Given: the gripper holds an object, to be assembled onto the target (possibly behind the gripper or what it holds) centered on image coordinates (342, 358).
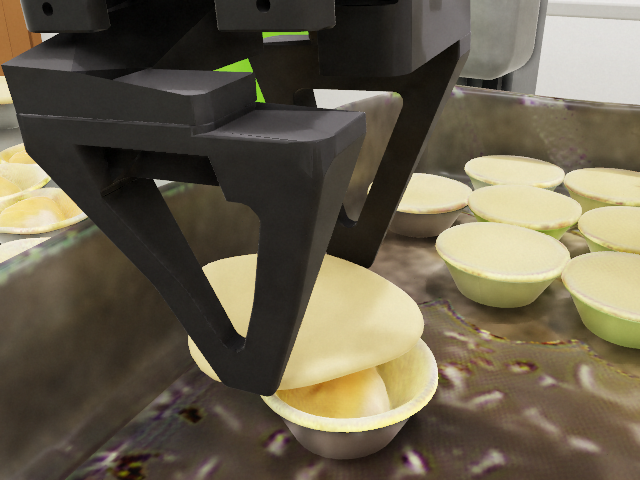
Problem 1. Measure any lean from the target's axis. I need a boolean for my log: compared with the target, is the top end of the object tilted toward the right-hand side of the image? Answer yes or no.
no
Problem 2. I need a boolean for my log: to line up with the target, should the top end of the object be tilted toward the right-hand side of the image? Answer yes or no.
yes
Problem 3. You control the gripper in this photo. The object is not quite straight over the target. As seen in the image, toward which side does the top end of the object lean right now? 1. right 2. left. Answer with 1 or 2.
2
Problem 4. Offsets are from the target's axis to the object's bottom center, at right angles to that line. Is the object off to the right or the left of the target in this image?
The left
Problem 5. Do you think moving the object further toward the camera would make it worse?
No
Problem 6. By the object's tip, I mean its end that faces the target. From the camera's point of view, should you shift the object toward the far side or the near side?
The near side
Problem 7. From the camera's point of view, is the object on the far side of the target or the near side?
The far side
